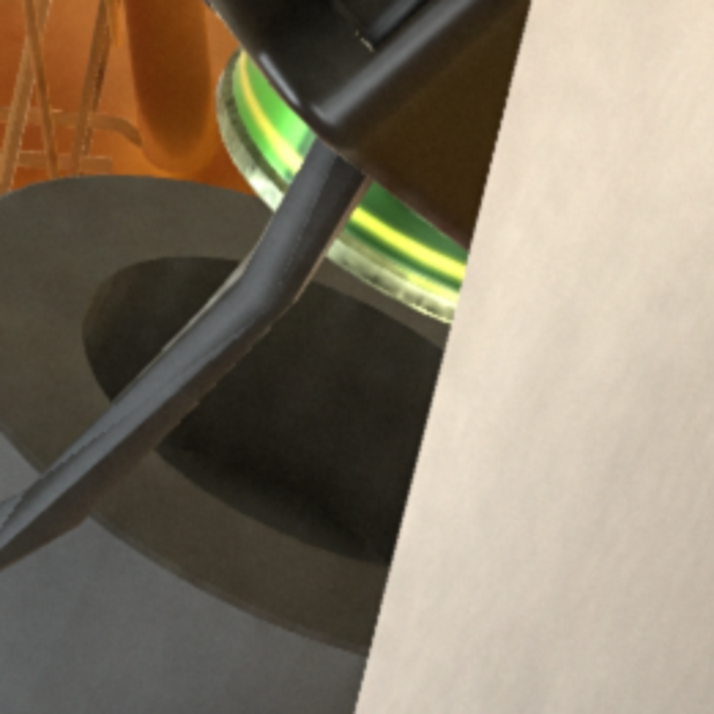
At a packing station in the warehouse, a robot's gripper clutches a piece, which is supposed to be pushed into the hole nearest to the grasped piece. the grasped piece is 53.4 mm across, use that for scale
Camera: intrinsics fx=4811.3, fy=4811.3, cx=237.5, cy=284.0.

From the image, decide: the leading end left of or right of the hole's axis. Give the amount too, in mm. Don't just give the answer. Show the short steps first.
Leading end at [447, 193], hole at [317, 408]
Gap along the axis ≈ 29.0 mm
Pushed straight in, it lands at [337, 410]
Its miss has a component of 19.0 px right
Scale that way ≈ 9.32 px/mm
Offset = 19.0 / 9.32 = 2.0 mm
=> Right, 2.0 mm

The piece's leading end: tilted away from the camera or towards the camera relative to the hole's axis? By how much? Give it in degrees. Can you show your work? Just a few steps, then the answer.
If it were straight, the piece would be seen about 64° from end-on
It's seen about 63° from end-on
Its back end leans 64 - 63 = 1° towards the camera, so its leading end points away from the camera
=> Away, 1°
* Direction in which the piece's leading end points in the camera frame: [-0.39, 0.78, 0.48]
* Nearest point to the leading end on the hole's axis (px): [426, 191]
